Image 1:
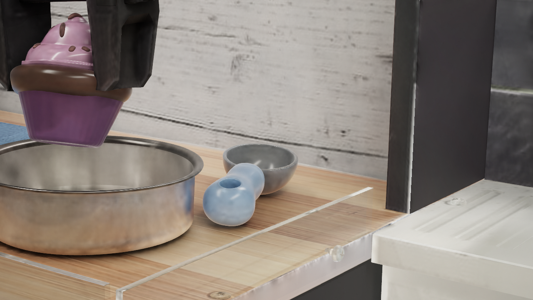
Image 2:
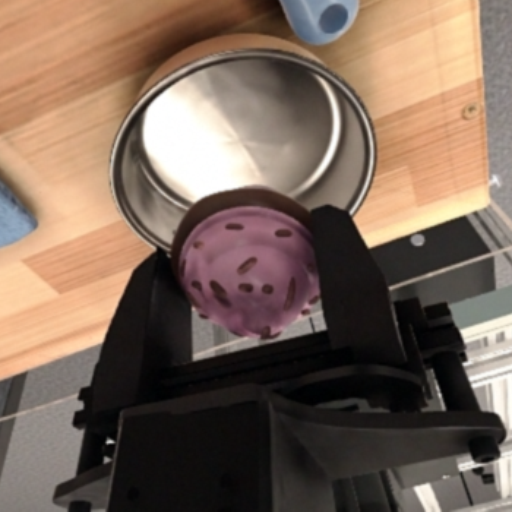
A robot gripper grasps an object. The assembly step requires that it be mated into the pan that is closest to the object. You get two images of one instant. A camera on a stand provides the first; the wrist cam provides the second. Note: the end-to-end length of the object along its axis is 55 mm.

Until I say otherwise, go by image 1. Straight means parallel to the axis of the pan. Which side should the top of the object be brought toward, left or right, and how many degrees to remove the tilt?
Left, 7°
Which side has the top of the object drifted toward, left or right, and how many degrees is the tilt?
Right, 7°
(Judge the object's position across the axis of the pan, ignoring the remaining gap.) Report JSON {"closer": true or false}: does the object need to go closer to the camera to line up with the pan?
{"closer": false}
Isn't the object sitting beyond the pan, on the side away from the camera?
No
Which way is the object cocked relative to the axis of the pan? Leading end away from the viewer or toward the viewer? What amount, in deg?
toward, 16 degrees
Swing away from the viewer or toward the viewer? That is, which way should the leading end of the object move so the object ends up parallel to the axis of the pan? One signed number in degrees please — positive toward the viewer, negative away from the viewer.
-16
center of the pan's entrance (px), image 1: [89, 163]
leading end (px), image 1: [65, 144]
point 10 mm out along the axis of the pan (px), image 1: [89, 140]
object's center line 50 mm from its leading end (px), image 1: [78, 26]
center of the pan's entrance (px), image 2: [248, 178]
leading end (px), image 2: [255, 220]
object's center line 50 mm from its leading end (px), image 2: [246, 311]
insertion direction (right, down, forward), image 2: [-0.11, -0.64, 0.76]
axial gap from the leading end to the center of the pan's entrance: 10.0 mm
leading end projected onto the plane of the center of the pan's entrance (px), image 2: [252, 202]
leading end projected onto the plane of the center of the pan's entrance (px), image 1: [65, 167]
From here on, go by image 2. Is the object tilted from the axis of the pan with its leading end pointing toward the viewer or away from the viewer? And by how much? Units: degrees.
away, 15 degrees
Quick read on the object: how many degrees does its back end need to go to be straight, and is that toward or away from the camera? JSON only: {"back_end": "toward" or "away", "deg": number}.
{"back_end": "away", "deg": 15}
